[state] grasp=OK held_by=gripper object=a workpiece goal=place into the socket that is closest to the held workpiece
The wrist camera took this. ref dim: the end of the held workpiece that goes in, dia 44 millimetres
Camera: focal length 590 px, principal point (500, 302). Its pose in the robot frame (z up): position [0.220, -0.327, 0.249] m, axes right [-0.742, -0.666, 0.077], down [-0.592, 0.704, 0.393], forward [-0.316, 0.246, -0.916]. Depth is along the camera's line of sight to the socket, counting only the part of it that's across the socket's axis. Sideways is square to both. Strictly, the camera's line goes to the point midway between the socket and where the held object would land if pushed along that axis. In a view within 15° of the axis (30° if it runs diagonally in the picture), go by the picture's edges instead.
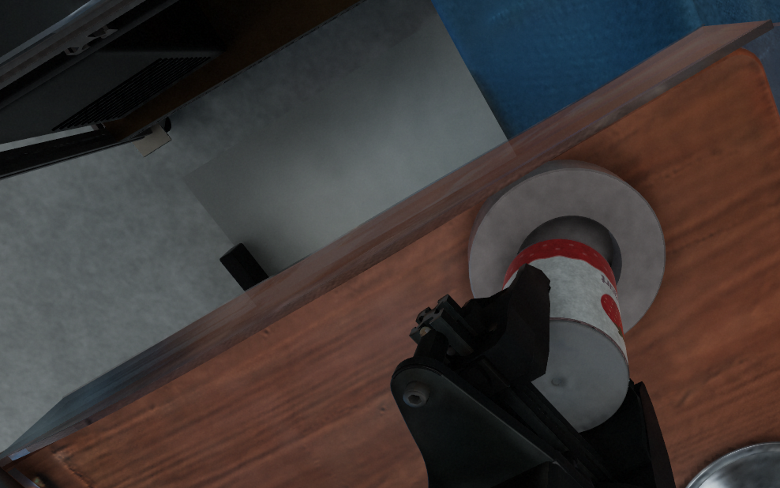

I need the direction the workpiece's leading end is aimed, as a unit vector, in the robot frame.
[-0.04, -0.21, -0.98]
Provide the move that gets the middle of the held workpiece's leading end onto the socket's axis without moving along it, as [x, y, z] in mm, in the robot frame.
[-3.2, -5.9, 0.0]
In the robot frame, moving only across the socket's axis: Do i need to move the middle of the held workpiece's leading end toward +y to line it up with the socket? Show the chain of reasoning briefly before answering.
Move to the right ≈ 6.7 mm, along [-0.36, -0.93, 0.00]
Move away from the viewer ≈ 0.9 mm, along [-0.93, 0.36, 0.00]
y: 6.7 × -0.93 + 0.9 × 0.36 = -5.9 mm
So: No
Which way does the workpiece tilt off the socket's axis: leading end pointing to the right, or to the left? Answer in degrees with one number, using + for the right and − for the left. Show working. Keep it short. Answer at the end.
Leading end at (559, 287)
50 mm back along its center line: (556, 362)
If it were straight, that would be at (585, 345)
The difference has a component of 33.5 px to the left
At about 3.13 px/mm, that's 33.5 / 3.13 = 10.7 mm
Its back end leans asin(10.7 / 50) = 12° that way, so its leading end points to the right
So: 12
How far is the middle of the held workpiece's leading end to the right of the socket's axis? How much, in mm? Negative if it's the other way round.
-6.7
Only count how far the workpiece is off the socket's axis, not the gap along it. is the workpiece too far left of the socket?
yes
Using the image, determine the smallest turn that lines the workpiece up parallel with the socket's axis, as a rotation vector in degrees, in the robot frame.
[12, -3, 0]
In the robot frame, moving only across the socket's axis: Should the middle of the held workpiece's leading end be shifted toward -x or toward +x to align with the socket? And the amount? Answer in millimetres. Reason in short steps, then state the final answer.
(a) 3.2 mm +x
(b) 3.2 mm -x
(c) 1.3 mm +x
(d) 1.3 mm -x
Move to the right ≈ 6.7 mm, along [-0.36, -0.93, 0.00]
Move away from the viewer ≈ 0.9 mm, along [-0.93, 0.36, 0.00]
x: 6.7 × -0.36 + 0.9 × -0.93 = -3.2 mm
So: b
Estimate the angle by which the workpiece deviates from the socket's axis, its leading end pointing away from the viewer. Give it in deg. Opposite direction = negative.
-2
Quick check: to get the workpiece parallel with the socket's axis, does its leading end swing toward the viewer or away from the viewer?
Away
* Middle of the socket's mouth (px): (568, 268)
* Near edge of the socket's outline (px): (545, 221)
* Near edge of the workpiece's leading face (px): (535, 241)
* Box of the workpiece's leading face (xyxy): [504, 237, 614, 332]
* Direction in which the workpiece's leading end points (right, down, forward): [0.10, -0.51, 0.86]
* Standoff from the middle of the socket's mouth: 15.0 mm
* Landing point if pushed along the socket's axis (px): (553, 273)
